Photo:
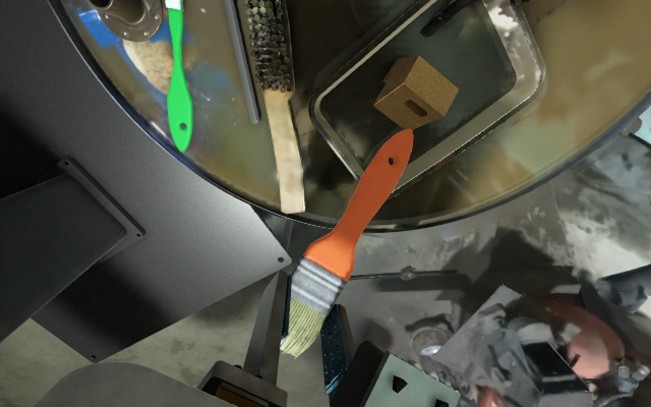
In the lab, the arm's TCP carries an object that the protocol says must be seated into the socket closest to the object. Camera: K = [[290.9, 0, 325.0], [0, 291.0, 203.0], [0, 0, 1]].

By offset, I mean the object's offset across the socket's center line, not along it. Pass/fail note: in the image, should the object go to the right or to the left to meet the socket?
To the left
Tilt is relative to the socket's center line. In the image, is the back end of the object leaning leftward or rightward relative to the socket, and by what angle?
Leftward, 2°
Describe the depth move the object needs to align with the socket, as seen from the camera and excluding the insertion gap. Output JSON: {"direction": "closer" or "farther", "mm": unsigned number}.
{"direction": "farther", "mm": 1.9}
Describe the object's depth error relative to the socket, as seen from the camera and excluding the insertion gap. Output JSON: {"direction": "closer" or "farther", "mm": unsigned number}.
{"direction": "closer", "mm": 1.9}
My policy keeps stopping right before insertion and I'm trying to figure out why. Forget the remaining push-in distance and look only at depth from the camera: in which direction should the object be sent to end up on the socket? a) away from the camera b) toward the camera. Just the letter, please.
a
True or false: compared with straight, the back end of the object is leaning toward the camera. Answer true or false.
false
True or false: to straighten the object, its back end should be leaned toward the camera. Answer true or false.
true
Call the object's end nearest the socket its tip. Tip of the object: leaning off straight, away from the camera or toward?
Toward
